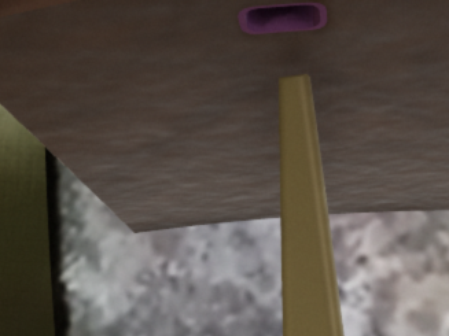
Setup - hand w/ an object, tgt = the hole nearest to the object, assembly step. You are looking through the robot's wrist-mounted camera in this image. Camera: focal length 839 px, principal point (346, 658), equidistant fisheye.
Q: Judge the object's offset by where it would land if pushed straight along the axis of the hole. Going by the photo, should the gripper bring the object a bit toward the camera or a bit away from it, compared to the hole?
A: A bit toward the camera, 7.9 mm.
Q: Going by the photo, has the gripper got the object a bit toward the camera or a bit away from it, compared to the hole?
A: A bit away from the camera, 7.9 mm.
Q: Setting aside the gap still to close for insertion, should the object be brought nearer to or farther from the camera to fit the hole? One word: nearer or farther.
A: nearer
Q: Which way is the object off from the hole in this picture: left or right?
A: right
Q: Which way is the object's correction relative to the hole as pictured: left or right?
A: Left
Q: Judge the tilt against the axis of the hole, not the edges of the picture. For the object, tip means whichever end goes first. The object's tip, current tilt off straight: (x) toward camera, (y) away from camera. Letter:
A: x
